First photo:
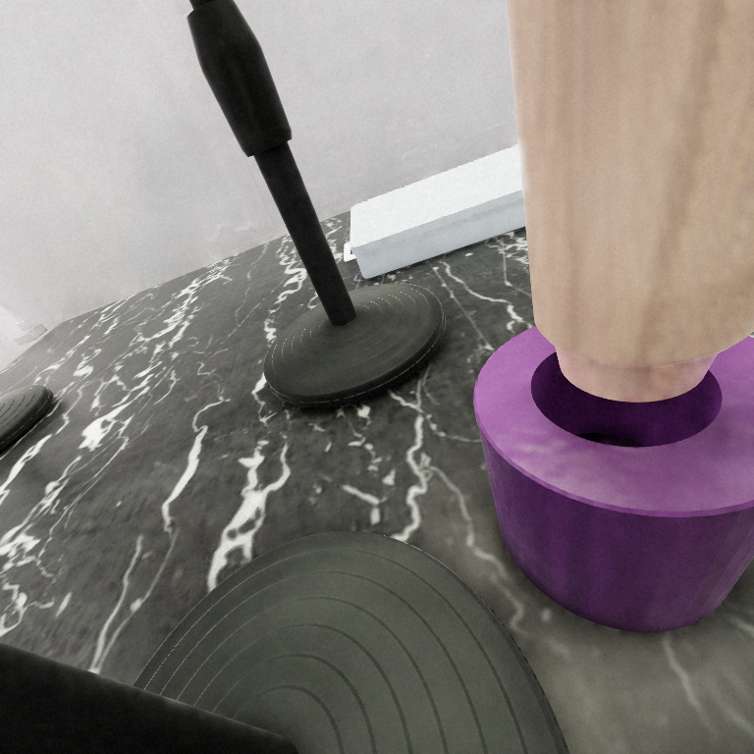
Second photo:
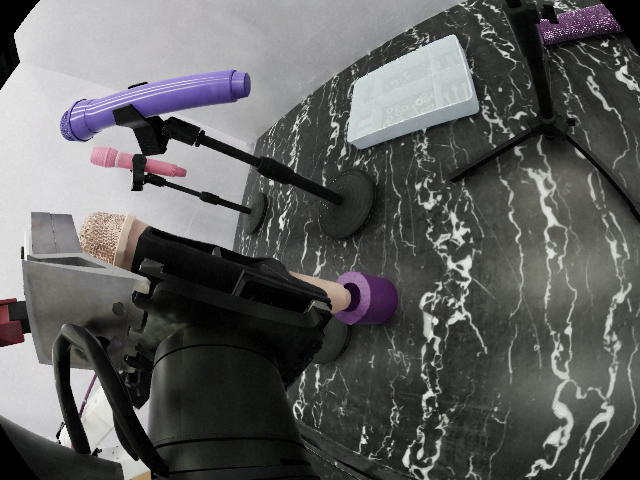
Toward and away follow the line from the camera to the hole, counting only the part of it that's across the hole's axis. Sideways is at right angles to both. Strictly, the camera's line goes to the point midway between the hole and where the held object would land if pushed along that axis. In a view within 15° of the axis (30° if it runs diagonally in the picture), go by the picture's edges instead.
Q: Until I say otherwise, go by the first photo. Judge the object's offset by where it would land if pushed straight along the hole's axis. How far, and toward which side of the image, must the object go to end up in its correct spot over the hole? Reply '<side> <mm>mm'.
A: left 1mm
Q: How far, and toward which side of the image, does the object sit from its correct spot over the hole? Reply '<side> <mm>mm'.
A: right 1mm
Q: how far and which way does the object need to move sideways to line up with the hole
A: 1 mm left
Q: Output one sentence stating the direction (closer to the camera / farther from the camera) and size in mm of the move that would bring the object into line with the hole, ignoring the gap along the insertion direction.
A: Move it 2 mm farther from the camera.
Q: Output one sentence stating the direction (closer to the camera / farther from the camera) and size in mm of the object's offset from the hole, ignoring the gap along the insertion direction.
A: The object is 2 mm closer to the camera.
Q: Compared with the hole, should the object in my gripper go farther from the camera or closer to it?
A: It should go farther from the camera.
